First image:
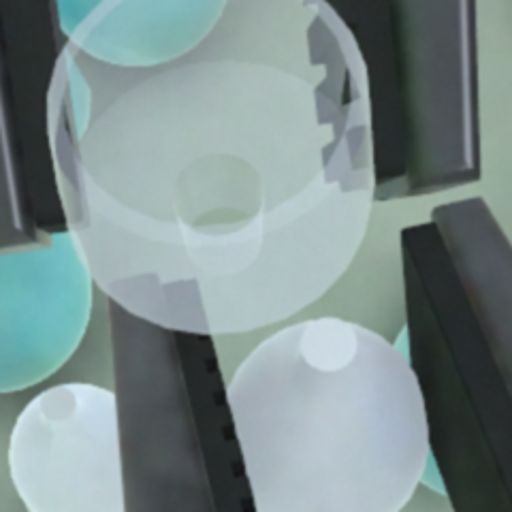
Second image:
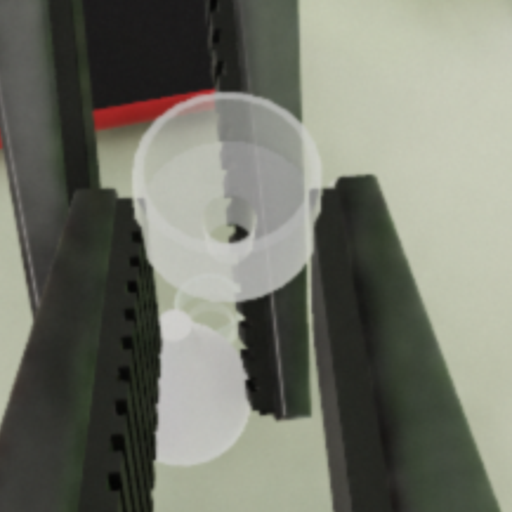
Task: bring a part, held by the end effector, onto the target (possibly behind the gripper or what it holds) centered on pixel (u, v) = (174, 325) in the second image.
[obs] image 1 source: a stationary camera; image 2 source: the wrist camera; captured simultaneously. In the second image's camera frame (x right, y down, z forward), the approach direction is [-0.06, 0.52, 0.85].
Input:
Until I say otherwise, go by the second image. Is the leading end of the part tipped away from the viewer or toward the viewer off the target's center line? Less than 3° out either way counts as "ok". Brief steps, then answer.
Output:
Leading end at [229, 243]
10 mm back along its center line: [228, 201]
If it were straight, that would be at [227, 195]
The difference has a component of 6.4 px toward the viewer
At about 7.82 px/mm, that's 6.4 / 7.82 = 0.8 mm
Its upper end leans asin(0.8 / 10) = 5° that way, so its leading end points away from the viewer
=> Away

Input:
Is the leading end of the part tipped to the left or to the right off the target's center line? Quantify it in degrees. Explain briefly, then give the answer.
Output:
Leading end at [229, 243]
10 mm back along its center line: [228, 201]
If it were straight, that would be at [227, 195]
The difference has a component of 0.1 px to the right
At about 9.38 px/mm, that's 0.1 / 9.38 = 0.0 mm
Its upper end leans asin(0.0 / 10) = 0° that way
=> 0°

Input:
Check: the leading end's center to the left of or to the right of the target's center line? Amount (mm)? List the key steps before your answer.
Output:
Leading end at [229, 243], target at [174, 325]
Gap along the axis ≈ 20.9 mm
Pushed straight on, it lands at [232, 326]
Its miss has a component of 57.8 px to the right
Scale that way ≈ 7.73 px/mm
Offset = 57.8 / 7.73 = 7.5 mm
=> Right, 7.5 mm
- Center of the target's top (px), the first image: [328, 344]
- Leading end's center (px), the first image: [223, 241]
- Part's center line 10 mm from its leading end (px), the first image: [214, 161]
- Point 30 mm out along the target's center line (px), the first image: [336, 168]
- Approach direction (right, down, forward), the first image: [0.06, 0.18, 0.98]
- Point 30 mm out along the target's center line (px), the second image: [157, 198]
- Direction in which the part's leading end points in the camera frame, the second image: [-0.07, 0.45, 0.89]
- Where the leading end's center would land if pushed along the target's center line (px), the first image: [234, 352]

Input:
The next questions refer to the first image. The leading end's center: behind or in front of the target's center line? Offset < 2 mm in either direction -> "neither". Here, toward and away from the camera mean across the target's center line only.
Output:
neither

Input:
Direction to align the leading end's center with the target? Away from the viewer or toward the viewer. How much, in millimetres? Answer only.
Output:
Away, 0.4 mm
